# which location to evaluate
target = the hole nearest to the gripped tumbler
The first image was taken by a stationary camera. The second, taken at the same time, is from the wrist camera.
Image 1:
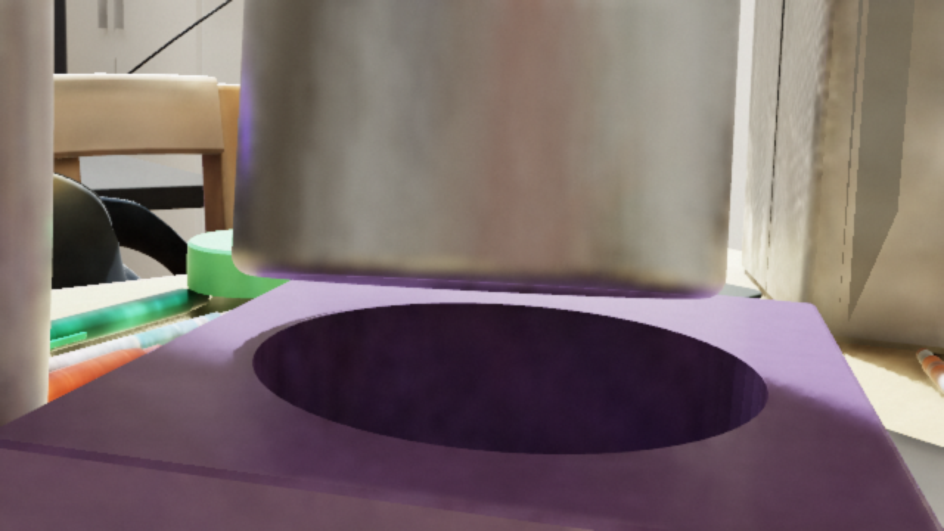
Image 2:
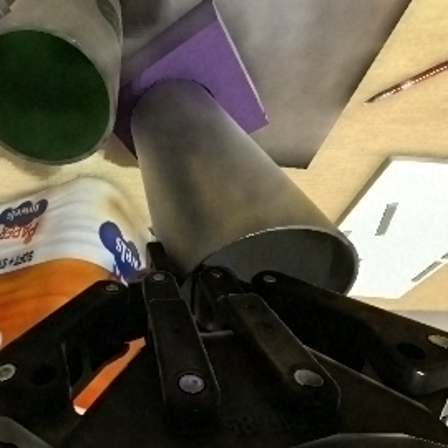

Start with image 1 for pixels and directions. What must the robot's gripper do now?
Tilt the gripped tumbler's back end 13° toward the camera, pivoting on its leading end. Shift the gripped tumbler 5 mm right and 2 mm toward the camera. Then guide it straight in.
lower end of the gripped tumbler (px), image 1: [477, 287]
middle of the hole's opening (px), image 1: [508, 360]
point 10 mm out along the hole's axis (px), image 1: [512, 295]
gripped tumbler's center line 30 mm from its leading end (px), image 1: [487, 89]
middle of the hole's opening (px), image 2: [174, 119]
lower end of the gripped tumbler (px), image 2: [172, 121]
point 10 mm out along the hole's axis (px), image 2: [174, 126]
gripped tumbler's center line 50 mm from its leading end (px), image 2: [185, 147]
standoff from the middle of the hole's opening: 11 mm
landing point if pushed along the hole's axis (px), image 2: [171, 114]
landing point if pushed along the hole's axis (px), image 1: [473, 355]

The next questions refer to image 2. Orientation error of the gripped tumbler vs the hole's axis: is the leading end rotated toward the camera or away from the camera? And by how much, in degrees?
away, 8°
